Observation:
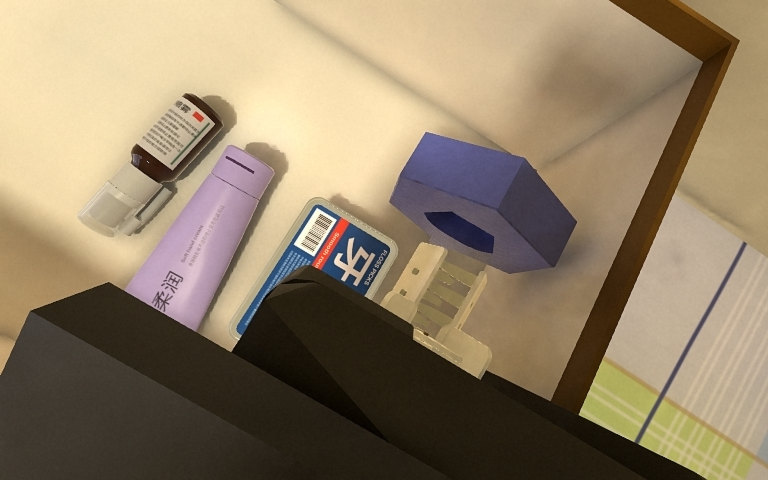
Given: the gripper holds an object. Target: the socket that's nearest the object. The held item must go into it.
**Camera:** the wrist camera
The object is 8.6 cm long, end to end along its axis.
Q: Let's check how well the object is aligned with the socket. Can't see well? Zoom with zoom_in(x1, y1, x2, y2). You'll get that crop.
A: zoom_in(380, 150, 580, 350)
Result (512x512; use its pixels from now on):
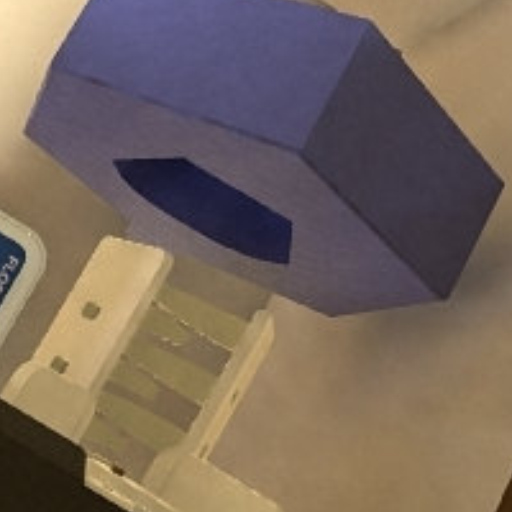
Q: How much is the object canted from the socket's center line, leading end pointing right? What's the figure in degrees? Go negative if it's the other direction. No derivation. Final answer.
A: 1
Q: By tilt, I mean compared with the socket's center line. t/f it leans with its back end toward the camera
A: false
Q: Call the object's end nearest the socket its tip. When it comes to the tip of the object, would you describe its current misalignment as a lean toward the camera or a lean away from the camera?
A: Toward
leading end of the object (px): (197, 283)
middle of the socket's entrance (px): (207, 208)
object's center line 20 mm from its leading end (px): (136, 388)
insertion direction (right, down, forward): [0.50, -0.84, 0.18]
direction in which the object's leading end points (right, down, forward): [0.51, -0.85, 0.10]
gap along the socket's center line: 12.1 mm
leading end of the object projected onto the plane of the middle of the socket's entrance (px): (231, 221)
